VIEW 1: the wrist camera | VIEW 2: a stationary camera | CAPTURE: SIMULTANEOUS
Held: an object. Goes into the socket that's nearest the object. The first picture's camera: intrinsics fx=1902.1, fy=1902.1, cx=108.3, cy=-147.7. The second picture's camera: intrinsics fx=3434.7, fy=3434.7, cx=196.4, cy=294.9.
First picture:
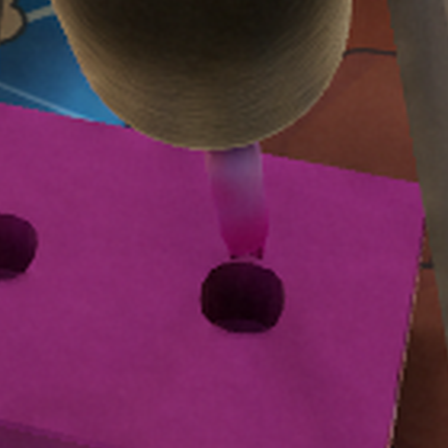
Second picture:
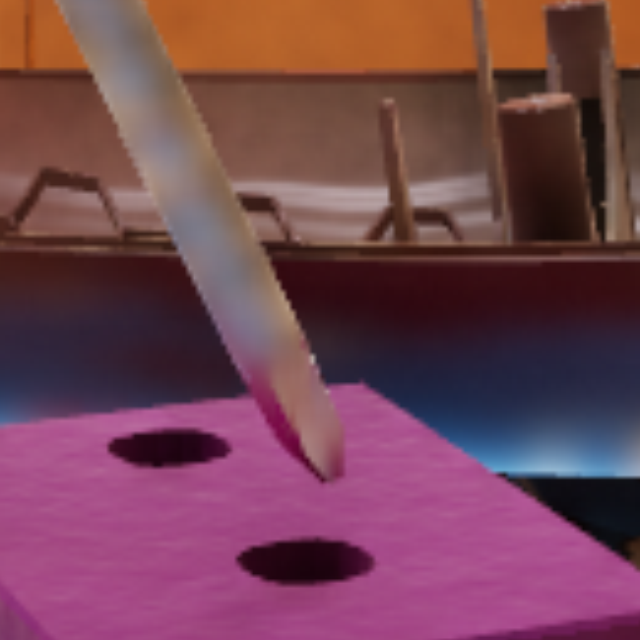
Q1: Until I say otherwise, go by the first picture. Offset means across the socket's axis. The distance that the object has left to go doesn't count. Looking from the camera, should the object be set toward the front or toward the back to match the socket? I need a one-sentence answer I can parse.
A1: It should be set toward the front.

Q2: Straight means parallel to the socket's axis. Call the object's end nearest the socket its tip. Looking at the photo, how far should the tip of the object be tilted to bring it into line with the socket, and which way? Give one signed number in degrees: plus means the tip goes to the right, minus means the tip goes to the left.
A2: -3°

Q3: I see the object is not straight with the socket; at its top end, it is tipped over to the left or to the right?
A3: It is tipped to the left.

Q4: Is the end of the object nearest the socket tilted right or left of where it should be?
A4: right

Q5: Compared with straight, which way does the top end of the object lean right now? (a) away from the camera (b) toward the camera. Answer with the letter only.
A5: b

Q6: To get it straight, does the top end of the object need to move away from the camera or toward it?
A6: Away
